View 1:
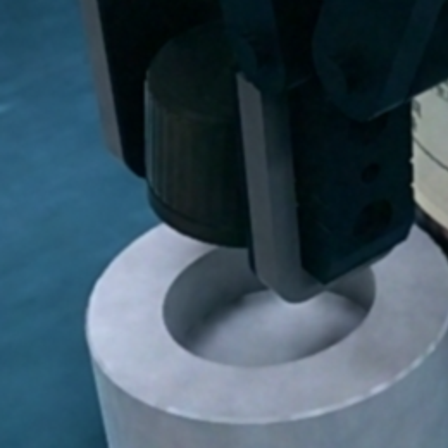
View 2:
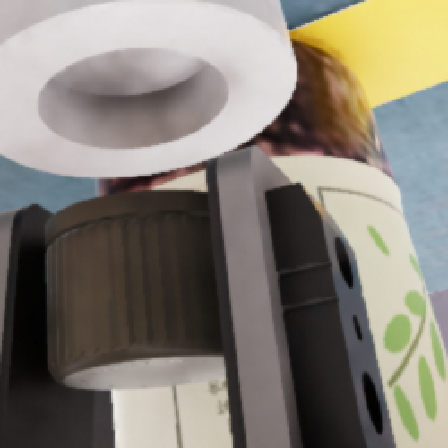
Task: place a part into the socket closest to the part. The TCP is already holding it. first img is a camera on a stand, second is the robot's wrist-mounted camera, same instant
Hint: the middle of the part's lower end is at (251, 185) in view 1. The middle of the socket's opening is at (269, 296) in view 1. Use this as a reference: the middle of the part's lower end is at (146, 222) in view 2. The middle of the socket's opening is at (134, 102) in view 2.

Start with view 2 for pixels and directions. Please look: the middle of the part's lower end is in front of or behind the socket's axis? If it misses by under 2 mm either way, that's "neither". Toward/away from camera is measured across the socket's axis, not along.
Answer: neither
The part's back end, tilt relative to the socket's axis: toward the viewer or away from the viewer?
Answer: away
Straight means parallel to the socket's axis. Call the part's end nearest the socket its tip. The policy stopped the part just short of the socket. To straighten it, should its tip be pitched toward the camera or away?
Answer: Its tip should be pitched away from the camera.
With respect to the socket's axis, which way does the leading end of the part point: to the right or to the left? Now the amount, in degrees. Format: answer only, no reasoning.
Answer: 2° right
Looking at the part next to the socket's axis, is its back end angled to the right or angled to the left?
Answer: left
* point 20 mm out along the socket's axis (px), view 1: (254, 186)
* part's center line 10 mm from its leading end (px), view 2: (152, 295)
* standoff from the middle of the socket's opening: 20.4 mm
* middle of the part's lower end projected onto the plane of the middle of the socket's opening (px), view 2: (133, 101)
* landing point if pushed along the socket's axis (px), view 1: (266, 297)
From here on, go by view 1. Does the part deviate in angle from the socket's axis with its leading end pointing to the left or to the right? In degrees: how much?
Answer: 7° left
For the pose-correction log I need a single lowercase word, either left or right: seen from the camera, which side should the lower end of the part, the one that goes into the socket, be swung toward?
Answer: right
